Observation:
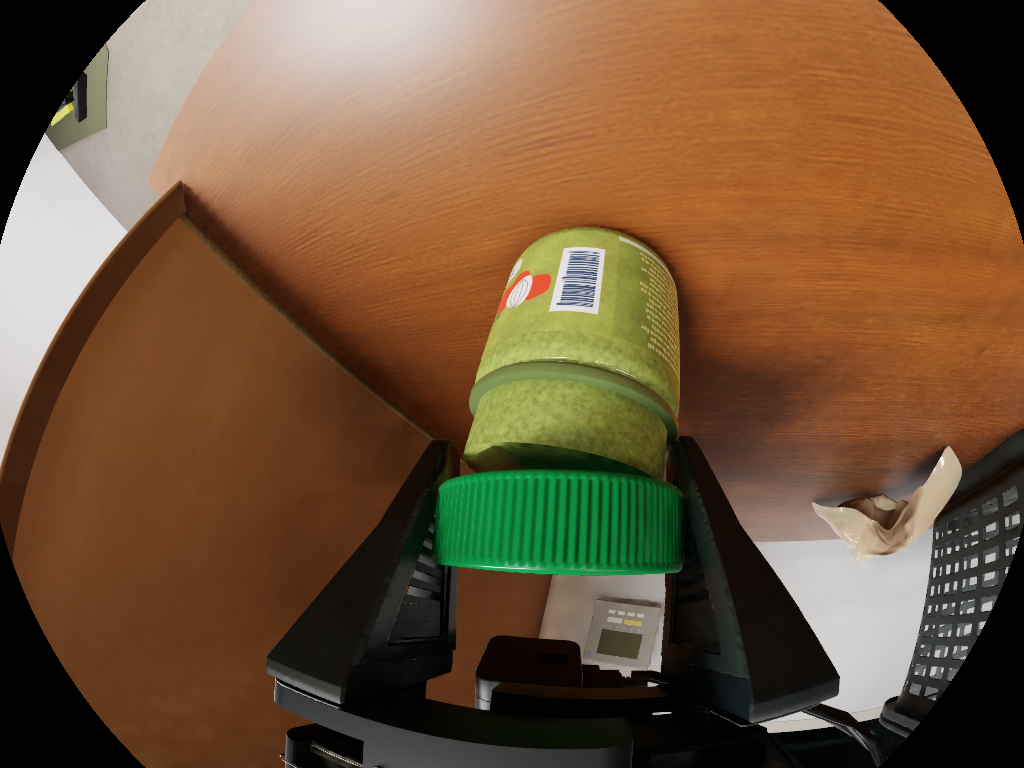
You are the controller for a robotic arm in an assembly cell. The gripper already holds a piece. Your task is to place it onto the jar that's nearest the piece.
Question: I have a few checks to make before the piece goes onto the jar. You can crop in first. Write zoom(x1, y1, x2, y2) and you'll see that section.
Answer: zoom(410, 240, 840, 670)
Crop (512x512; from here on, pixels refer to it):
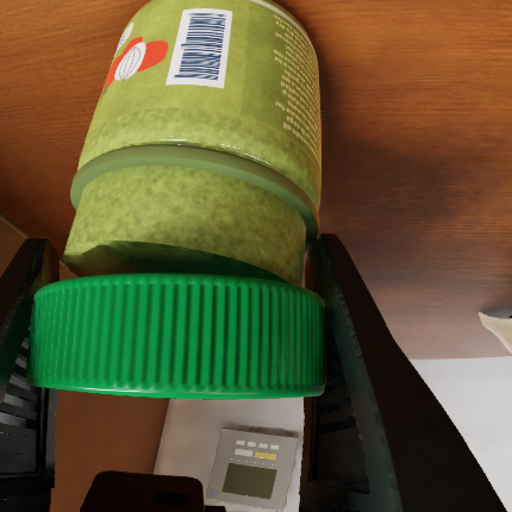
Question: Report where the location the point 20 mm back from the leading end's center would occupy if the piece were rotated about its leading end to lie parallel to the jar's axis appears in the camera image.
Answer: (160, 396)
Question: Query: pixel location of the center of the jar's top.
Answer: (178, 288)
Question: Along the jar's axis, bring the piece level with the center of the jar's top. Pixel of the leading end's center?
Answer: (184, 285)
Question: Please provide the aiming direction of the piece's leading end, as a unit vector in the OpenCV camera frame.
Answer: [0.08, -0.87, 0.49]
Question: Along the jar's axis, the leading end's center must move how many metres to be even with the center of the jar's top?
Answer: 0.007 m
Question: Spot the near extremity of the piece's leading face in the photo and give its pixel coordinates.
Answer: (188, 272)
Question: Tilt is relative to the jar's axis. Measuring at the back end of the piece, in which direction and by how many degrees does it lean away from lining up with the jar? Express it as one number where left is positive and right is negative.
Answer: -9°
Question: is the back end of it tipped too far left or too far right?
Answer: right
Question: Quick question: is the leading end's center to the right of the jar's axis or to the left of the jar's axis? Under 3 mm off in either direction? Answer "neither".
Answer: neither
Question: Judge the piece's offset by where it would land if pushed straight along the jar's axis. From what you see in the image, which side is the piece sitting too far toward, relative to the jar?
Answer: The right
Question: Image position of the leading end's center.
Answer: (178, 313)
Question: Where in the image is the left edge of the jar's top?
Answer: (63, 264)
